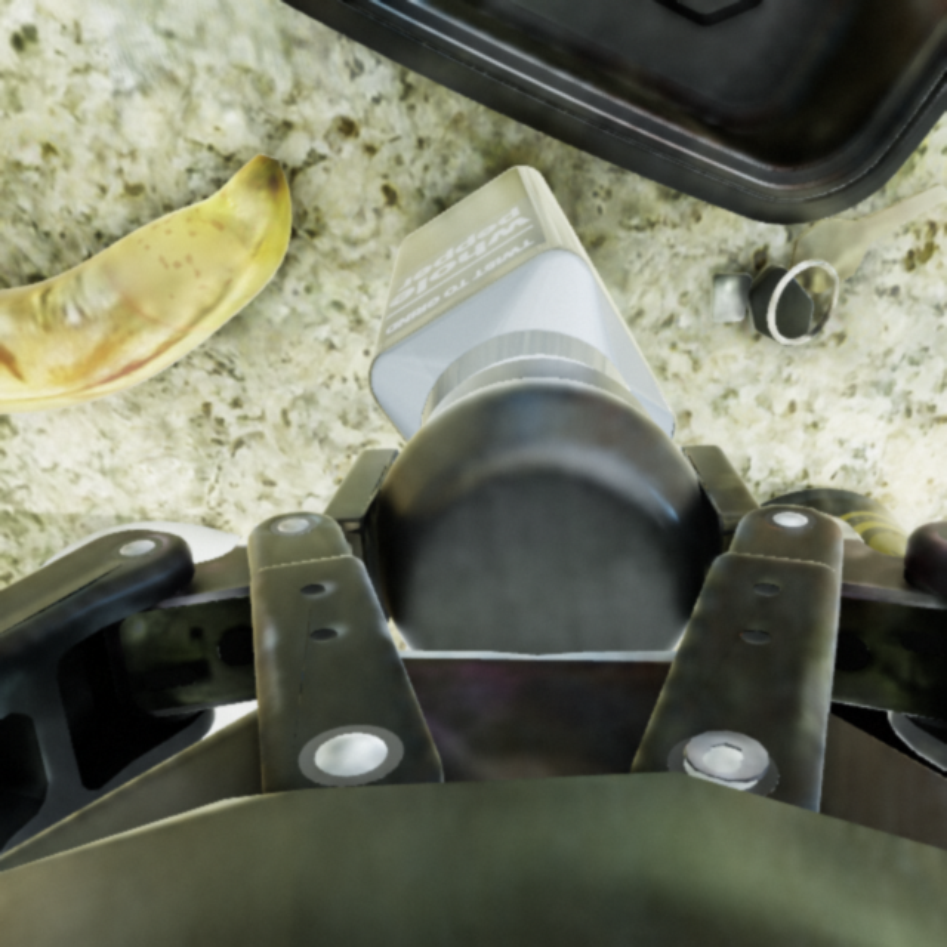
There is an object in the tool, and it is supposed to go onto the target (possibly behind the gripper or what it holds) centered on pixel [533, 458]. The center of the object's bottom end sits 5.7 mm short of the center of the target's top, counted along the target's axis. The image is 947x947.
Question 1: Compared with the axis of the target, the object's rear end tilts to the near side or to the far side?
Near side

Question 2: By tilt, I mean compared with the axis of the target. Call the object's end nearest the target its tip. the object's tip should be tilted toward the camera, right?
yes

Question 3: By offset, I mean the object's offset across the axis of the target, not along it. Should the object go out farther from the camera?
No

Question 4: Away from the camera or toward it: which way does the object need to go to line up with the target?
toward

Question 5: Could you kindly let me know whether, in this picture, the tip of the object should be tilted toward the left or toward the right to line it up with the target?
The tip should be tilted toward the left.

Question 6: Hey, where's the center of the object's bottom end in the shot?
(538, 480)

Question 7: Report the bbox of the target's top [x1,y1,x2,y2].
[423, 354, 643, 552]

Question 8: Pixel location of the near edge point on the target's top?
(515, 354)

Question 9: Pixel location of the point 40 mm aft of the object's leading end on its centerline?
(540, 587)

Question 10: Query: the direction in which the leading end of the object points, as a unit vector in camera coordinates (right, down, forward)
[0.06, -0.38, 0.92]

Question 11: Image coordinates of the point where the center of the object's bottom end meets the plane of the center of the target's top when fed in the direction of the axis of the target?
(536, 466)

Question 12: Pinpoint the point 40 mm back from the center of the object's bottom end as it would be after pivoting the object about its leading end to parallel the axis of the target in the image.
(561, 608)
